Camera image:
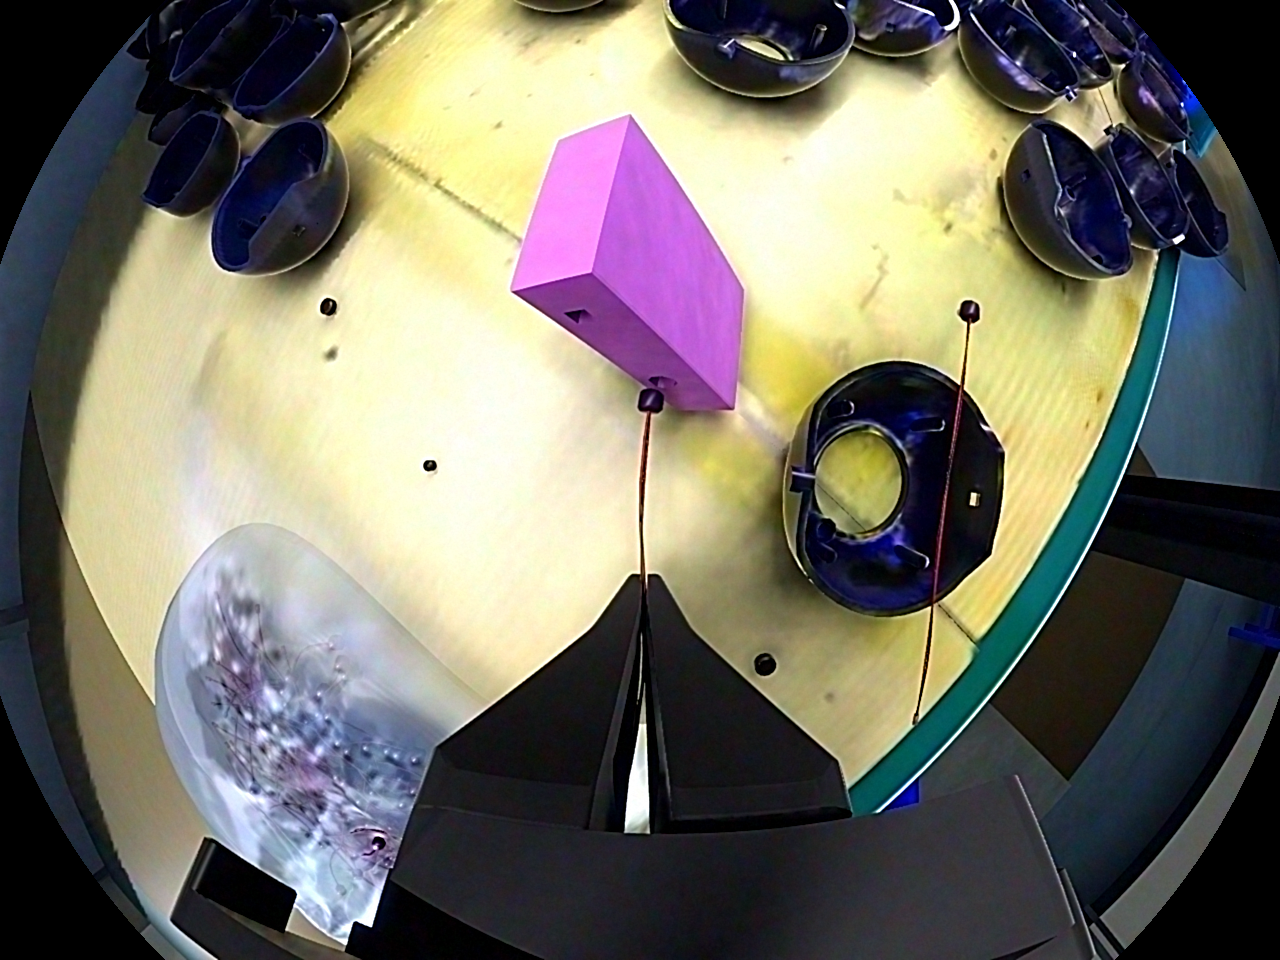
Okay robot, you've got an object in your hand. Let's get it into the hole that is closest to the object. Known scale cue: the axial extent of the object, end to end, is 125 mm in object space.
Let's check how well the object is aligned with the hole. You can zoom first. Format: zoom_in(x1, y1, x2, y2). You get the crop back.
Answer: zoom_in(580, 360, 720, 500)
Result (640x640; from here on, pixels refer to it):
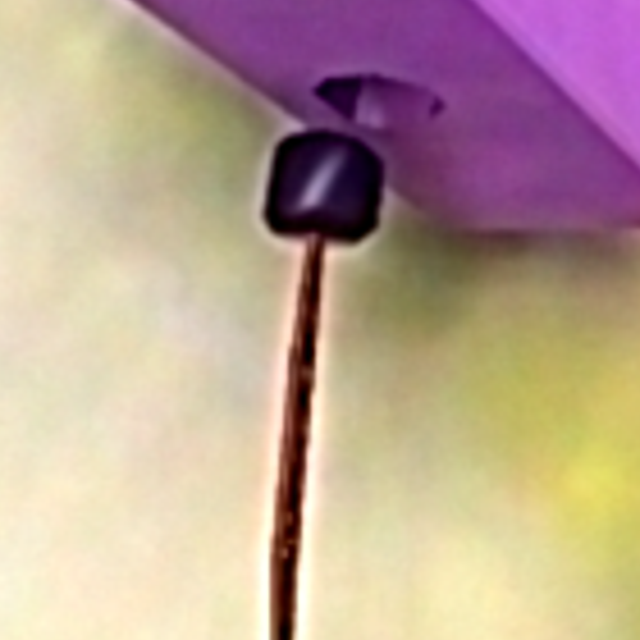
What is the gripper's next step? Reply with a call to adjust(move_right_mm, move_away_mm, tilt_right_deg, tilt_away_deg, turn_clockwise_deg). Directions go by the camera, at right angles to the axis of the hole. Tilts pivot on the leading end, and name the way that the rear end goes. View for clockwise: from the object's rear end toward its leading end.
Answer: adjust(2.7, -3.4, -3, 0, 0)
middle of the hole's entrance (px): (383, 101)
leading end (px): (325, 144)
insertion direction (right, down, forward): [0.14, -0.98, 0.12]
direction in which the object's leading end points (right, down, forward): [0.08, -0.99, 0.13]
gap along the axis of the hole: 1.7 mm
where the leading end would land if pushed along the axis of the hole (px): (329, 115)
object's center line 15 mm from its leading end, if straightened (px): (286, 418)
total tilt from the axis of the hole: 3°
